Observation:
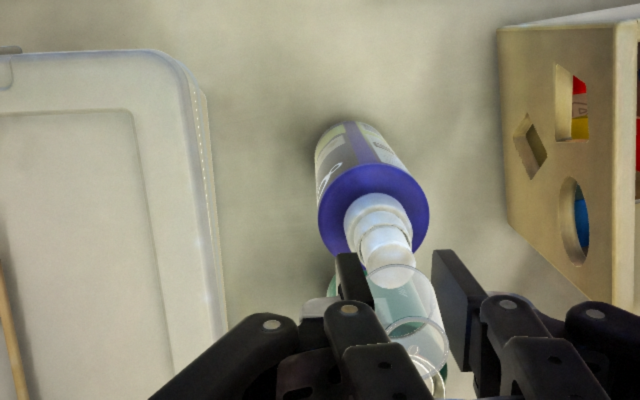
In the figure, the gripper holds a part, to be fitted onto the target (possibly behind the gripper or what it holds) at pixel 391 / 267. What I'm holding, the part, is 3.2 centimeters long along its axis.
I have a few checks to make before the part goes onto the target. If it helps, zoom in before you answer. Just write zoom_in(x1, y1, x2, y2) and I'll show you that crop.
zoom_in(290, 190, 500, 400)
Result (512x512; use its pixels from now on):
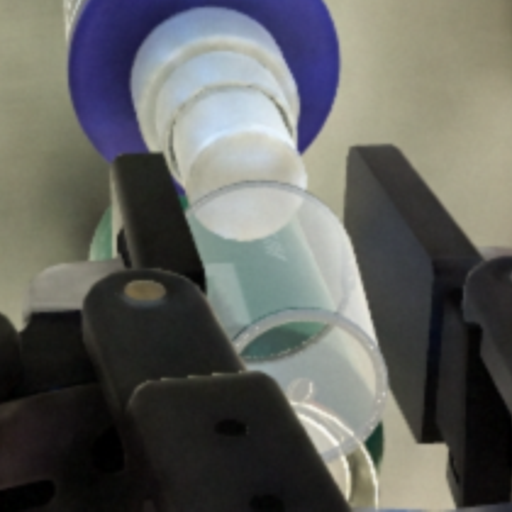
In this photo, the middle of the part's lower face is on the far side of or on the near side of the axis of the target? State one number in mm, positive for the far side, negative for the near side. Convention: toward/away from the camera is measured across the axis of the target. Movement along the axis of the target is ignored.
2.3
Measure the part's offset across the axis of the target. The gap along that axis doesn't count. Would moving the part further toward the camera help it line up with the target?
Yes
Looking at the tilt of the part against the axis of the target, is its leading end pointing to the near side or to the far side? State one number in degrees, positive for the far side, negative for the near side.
4
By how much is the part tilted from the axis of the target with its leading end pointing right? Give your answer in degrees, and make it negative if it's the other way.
-1
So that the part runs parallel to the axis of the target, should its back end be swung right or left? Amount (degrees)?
1 deg left
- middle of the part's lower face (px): x=255, y=272
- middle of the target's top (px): x=247, y=187
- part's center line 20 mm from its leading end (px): x=282, y=342
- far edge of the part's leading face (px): x=285, y=357
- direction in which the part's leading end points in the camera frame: [-0.02, -0.22, 0.98]
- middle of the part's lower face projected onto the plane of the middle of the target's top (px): x=234, y=207
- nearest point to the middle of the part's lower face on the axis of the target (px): x=270, y=250
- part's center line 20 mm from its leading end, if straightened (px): x=282, y=353
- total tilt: 4 deg
